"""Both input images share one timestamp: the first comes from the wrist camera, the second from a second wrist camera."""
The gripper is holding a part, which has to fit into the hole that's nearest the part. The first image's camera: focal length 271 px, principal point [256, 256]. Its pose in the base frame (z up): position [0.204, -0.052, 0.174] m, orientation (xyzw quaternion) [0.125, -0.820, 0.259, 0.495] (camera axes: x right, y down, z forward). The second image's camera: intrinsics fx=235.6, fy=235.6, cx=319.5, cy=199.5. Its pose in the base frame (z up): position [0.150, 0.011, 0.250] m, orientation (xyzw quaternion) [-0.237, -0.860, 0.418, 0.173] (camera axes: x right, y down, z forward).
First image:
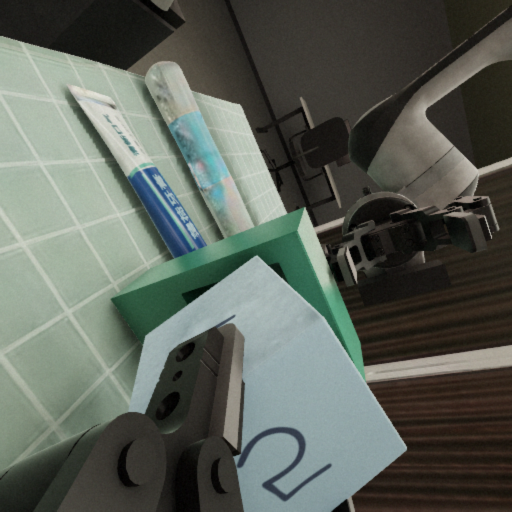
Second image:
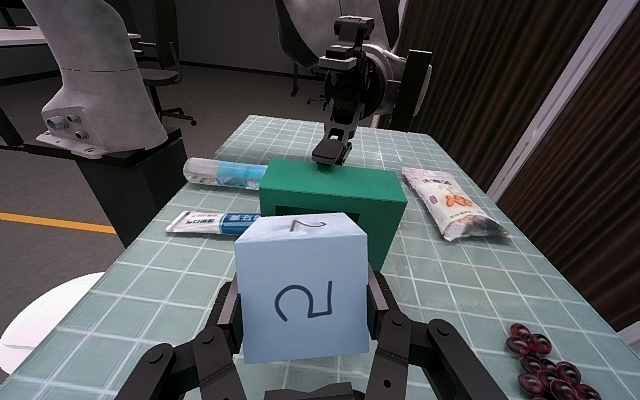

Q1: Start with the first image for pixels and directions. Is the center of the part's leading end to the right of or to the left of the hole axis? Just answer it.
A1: Left

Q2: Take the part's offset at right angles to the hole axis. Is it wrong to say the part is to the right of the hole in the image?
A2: Yes

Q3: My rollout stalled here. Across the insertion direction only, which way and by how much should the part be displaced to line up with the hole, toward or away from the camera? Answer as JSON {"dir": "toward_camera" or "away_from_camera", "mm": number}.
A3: {"dir": "away_from_camera", "mm": 8}

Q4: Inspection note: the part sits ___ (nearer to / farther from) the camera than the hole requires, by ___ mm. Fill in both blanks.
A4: Nearer to, 8 mm

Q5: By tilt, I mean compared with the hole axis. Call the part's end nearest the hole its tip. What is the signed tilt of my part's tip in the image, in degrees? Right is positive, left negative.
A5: -24°

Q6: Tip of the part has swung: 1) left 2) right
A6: 1

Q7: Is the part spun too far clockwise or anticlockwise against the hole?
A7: anticlockwise

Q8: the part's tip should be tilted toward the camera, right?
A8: yes

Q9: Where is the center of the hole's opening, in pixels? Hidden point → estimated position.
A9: [250, 325]

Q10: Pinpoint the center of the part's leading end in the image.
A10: [239, 339]

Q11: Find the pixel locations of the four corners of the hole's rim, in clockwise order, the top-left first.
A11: [180, 293], [278, 261], [323, 358], [229, 374]

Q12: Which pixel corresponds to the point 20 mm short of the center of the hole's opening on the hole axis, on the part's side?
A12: [242, 347]

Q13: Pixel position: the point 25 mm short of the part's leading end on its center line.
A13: [250, 368]

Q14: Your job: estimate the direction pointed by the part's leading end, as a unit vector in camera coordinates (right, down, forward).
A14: [-0.26, -0.25, 0.93]

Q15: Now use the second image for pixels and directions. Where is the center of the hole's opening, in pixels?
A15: [314, 238]

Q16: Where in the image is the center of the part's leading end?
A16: [304, 255]

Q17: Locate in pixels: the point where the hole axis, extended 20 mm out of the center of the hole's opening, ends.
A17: [313, 256]

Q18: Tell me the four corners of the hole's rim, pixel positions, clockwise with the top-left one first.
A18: [275, 205], [360, 213], [346, 266], [276, 260]

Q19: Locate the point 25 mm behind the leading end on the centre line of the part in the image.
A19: [304, 267]

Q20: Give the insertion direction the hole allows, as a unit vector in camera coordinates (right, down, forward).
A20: [0.04, -0.59, 0.81]

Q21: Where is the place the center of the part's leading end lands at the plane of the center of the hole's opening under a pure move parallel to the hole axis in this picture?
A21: [306, 235]

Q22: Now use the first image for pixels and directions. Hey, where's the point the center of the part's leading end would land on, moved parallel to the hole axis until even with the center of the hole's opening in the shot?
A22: [250, 314]
